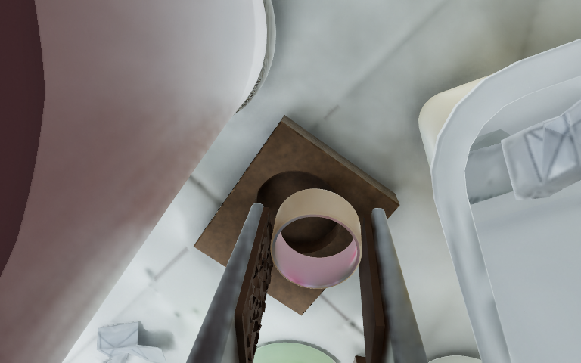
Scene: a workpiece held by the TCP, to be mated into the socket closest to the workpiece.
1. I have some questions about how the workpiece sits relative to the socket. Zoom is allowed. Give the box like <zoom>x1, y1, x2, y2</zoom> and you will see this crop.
<zoom>200, 80, 460, 340</zoom>
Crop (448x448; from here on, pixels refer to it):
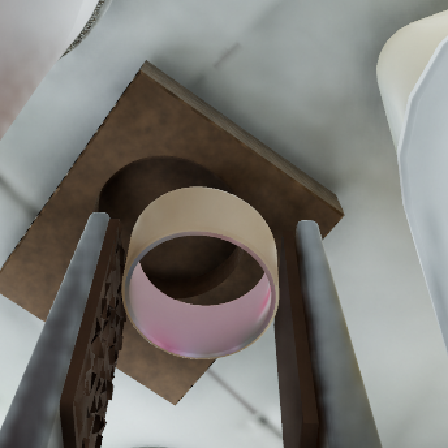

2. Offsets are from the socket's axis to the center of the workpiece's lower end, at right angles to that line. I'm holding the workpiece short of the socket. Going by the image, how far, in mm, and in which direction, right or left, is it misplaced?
8.3 mm, right

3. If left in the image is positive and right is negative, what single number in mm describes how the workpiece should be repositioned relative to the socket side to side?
+8.3 mm

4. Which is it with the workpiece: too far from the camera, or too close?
Too close to the camera, 2.3 mm.

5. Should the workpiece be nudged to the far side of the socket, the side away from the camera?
Yes

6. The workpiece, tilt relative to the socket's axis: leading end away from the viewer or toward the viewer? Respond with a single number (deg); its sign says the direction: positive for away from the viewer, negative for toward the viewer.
-6.8

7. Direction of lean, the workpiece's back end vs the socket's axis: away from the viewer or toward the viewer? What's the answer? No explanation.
away
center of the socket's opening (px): [168, 229]
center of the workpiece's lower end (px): [203, 251]
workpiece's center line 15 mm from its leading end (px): [200, 292]
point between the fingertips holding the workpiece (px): [201, 272]
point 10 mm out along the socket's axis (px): [165, 247]
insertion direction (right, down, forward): [0.09, -0.33, 0.94]
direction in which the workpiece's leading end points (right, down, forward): [0.09, -0.44, 0.89]
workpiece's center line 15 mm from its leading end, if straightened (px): [201, 284]
